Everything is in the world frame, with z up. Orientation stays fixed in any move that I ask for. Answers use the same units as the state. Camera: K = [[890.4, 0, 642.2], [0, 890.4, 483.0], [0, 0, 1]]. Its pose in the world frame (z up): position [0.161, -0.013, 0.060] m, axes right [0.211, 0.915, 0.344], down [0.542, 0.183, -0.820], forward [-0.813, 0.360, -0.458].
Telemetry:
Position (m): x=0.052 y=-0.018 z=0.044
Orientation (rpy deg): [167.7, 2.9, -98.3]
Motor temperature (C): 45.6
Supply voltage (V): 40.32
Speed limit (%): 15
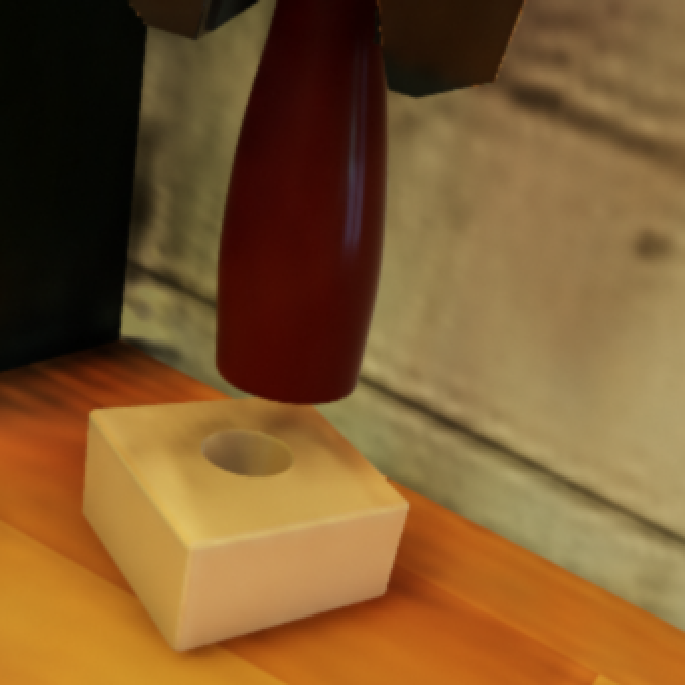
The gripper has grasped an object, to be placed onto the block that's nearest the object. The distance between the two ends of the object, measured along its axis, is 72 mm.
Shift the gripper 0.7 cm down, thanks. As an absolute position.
x=0.052 y=-0.018 z=0.037
